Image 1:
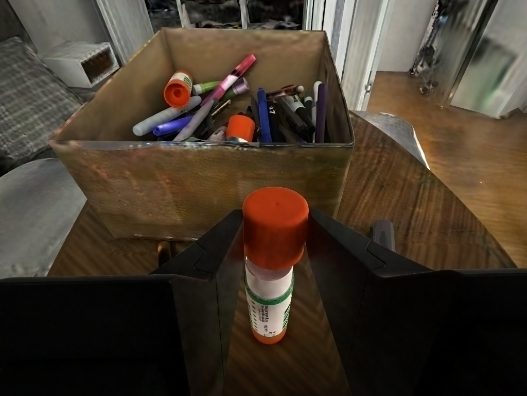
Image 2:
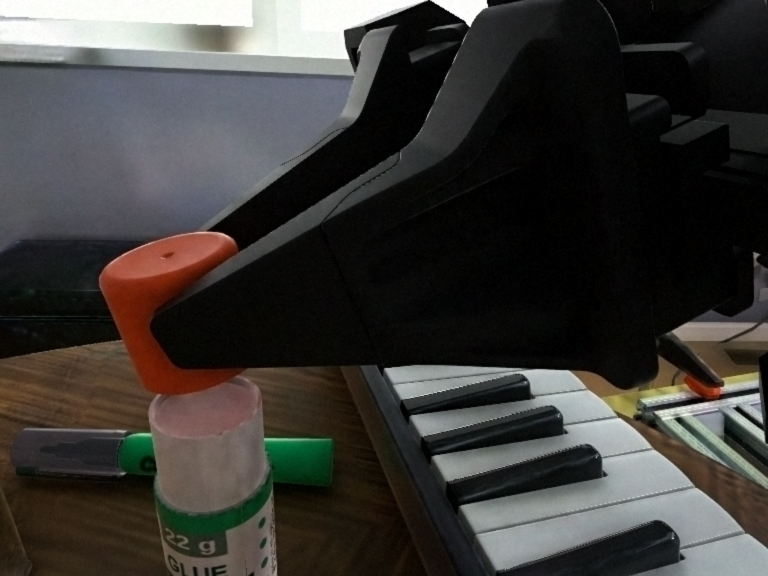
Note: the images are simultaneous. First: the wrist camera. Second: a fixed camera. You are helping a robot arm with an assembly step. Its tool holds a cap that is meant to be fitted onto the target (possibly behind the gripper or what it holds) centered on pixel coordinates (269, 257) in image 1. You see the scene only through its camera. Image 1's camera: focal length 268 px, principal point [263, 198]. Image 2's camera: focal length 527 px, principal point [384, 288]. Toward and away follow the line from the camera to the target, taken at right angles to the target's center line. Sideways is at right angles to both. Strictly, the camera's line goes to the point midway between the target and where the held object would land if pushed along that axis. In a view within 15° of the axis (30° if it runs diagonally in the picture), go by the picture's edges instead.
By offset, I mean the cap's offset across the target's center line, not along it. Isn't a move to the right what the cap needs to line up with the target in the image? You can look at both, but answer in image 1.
No
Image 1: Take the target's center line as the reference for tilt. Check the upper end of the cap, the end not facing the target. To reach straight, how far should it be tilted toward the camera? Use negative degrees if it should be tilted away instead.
12°
